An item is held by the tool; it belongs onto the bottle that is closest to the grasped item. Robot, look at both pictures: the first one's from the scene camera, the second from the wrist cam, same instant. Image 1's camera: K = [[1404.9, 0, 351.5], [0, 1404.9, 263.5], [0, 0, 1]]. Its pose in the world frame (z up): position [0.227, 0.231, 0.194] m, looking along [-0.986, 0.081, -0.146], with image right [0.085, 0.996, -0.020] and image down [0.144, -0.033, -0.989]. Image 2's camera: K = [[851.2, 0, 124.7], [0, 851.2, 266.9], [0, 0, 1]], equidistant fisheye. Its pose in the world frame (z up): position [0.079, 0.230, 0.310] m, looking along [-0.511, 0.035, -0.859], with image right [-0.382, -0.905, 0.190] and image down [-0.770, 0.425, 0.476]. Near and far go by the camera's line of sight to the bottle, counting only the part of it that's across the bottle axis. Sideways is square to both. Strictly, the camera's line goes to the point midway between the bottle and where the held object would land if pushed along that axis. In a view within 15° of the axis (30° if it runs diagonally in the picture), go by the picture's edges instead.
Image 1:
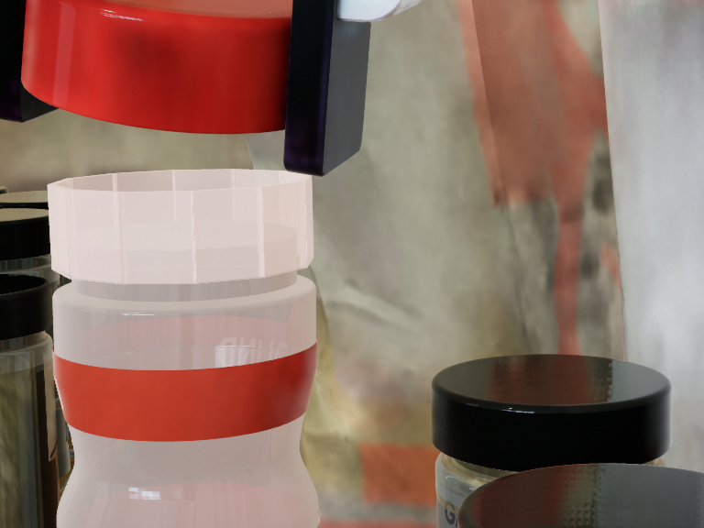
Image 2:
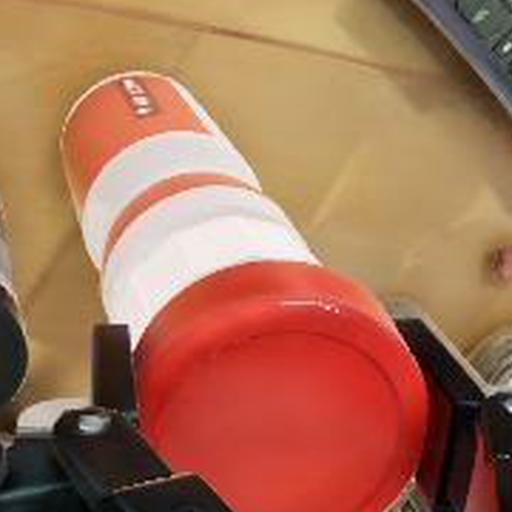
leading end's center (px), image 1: [175, 91]
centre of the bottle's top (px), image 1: [181, 179]
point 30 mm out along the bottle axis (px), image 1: [175, 14]
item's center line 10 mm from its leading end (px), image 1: [180, 37]
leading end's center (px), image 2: [267, 391]
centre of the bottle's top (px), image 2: [243, 353]
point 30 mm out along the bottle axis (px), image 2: [292, 445]
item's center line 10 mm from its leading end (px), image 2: [274, 417]
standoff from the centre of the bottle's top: 16.2 mm
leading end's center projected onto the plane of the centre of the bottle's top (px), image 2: [242, 345]
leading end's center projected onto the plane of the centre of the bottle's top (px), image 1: [178, 180]
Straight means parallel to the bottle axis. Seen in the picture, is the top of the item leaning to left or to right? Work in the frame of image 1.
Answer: right
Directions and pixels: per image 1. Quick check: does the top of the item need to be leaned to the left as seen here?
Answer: Yes.
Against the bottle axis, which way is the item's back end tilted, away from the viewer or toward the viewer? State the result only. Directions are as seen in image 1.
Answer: toward
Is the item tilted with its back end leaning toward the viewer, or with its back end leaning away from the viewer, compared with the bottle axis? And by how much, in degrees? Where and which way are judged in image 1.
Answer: 13° toward
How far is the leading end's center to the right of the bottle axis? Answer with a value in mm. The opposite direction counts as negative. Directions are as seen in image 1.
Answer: -0.5
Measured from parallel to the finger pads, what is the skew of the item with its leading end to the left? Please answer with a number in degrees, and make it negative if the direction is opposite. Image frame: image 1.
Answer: +3
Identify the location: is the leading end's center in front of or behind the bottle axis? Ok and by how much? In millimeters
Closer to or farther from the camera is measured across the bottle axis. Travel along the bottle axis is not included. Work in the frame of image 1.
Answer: 1.9 mm in front
